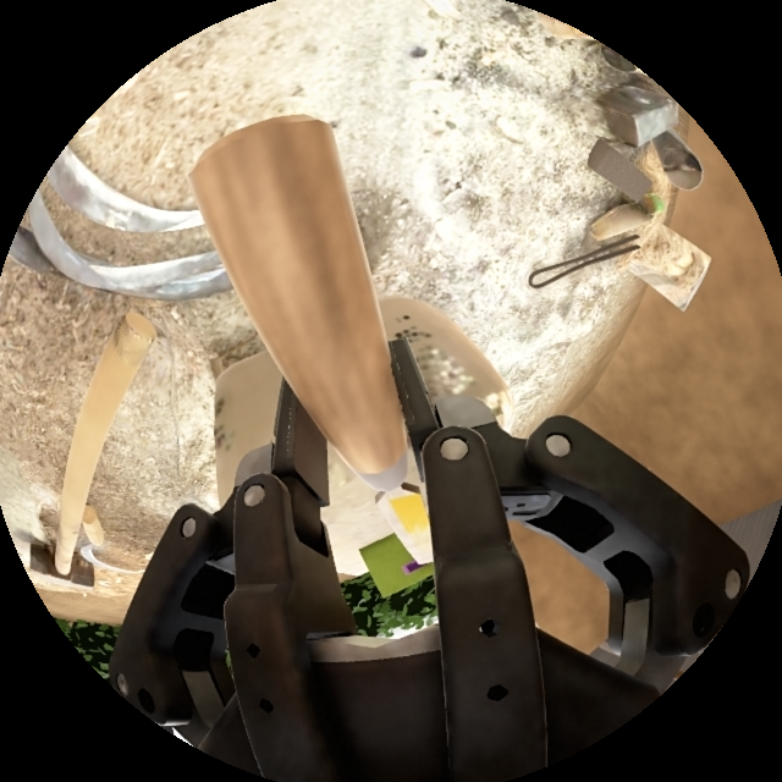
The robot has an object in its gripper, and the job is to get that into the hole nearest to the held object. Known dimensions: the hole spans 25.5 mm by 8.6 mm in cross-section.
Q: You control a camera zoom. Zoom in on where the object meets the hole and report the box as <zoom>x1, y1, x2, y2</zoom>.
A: <zoom>370, 490, 500, 620</zoom>
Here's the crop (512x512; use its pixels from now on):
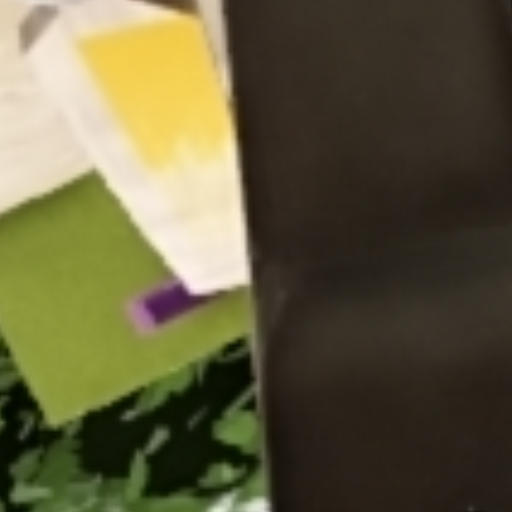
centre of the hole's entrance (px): [183, 293]
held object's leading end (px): [233, 277]
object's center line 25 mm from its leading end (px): [223, 259]
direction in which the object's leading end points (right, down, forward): [0.21, 0.70, 0.68]
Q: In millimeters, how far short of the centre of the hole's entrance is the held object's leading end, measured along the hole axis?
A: Hard to tell when looking along the axis: roughly 0 to 23 mm. A look from the side would settle it.
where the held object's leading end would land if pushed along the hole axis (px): [233, 277]
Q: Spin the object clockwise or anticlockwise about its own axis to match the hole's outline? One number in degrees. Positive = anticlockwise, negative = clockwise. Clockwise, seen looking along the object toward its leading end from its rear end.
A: +16
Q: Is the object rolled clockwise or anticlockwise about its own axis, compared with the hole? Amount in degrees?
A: 16° clockwise
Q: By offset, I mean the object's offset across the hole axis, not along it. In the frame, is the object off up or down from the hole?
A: up
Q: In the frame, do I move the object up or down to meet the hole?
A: down
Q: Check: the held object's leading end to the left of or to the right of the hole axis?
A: right
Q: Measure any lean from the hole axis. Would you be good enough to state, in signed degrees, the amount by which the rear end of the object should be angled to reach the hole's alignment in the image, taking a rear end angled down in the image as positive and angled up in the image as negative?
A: +10°
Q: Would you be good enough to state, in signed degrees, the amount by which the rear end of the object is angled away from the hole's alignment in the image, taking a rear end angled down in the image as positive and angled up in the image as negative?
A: -10°
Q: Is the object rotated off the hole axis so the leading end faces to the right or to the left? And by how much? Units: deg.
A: 3° right
